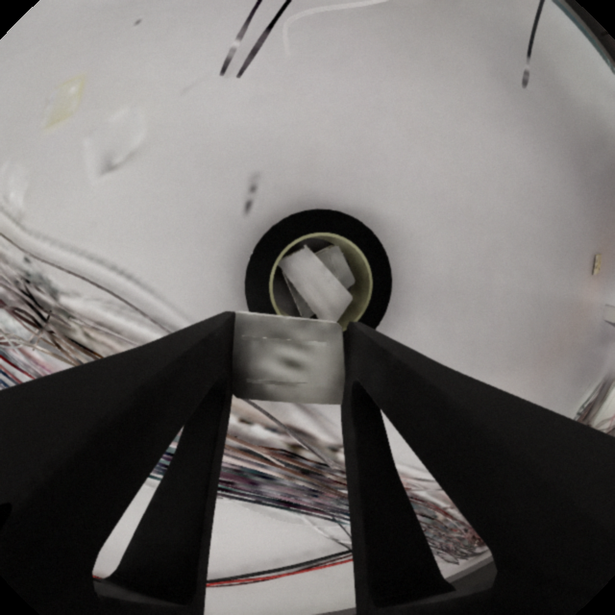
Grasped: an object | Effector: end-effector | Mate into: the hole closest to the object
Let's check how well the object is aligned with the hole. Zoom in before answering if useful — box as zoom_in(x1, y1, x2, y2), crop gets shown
zoom_in(120, 150, 400, 430)
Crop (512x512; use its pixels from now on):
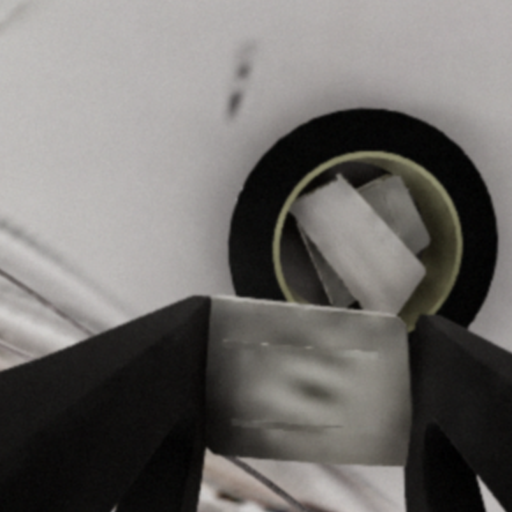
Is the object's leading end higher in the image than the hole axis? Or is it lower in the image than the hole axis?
Lower
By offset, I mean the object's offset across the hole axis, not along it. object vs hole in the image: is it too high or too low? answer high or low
low
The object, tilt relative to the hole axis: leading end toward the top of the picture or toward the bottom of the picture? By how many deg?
11 degrees down
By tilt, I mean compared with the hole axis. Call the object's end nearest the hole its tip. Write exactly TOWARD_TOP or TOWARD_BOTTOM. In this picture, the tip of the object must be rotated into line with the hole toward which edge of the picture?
TOWARD_TOP
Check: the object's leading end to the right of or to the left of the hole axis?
Left
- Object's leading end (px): (309, 374)
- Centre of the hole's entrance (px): (371, 249)
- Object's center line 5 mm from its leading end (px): (310, 381)
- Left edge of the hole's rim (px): (278, 252)
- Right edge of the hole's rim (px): (457, 248)
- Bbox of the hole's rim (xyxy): [279, 157, 456, 337]
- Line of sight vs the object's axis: 11 degrees
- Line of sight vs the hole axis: 16 degrees
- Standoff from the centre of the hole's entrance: 32 mm
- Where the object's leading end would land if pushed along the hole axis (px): (290, 317)
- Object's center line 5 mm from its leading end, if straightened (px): (314, 388)
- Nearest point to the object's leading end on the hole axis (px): (424, 279)
